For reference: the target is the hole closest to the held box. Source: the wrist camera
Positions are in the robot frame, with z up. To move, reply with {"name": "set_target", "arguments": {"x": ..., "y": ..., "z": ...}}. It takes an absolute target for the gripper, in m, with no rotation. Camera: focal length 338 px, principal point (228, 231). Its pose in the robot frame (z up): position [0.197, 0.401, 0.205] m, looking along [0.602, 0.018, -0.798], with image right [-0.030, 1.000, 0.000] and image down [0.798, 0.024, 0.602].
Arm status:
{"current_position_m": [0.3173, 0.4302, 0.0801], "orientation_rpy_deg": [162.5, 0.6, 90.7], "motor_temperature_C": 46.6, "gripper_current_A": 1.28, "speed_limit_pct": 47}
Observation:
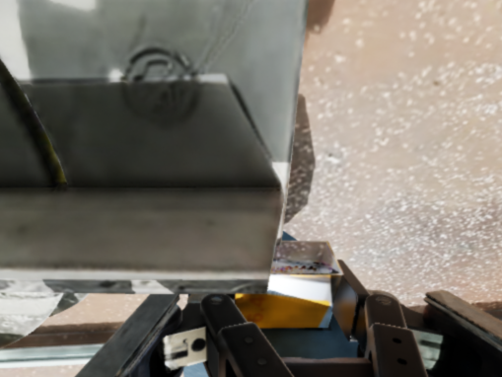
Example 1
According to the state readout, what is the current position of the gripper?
[0.3173, 0.4302, 0.0801]
